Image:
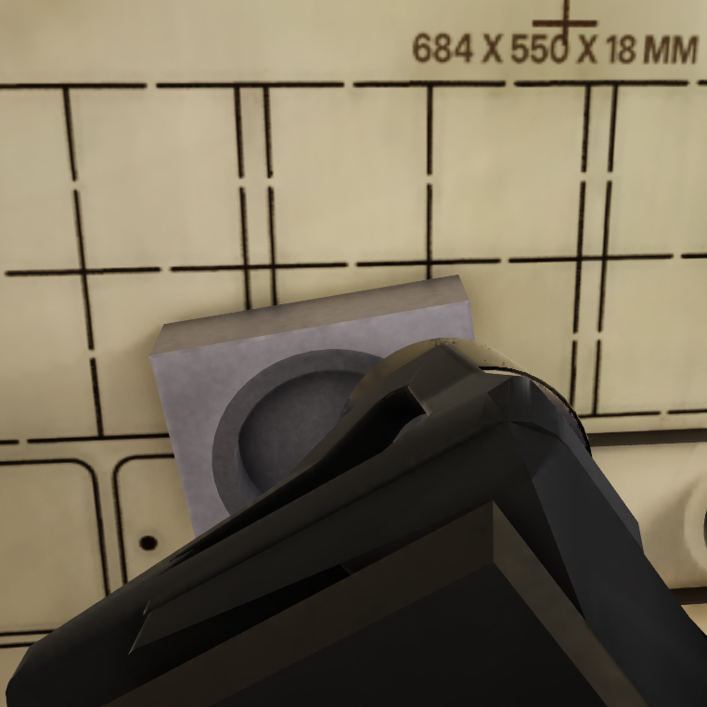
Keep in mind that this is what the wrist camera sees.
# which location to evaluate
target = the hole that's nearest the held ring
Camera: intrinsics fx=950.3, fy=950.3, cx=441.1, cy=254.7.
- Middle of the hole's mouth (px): (333, 459)
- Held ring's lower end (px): (441, 445)
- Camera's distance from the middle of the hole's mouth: 23.5 cm
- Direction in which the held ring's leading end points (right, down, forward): [-0.29, -0.13, 0.95]
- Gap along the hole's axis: 37.6 mm
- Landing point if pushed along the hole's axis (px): (423, 369)

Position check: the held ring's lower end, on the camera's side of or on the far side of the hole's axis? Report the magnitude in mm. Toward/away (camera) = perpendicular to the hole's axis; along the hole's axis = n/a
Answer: Camera's side, 20.4 mm

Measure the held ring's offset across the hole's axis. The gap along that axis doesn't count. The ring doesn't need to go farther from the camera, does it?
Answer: Yes, it does.

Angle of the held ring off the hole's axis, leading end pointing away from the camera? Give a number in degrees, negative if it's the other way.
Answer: 7

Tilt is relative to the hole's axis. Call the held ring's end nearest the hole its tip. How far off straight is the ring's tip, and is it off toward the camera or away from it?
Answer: 7°, away from the camera

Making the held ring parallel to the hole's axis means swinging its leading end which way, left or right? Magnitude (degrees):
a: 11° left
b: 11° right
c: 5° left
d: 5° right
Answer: b
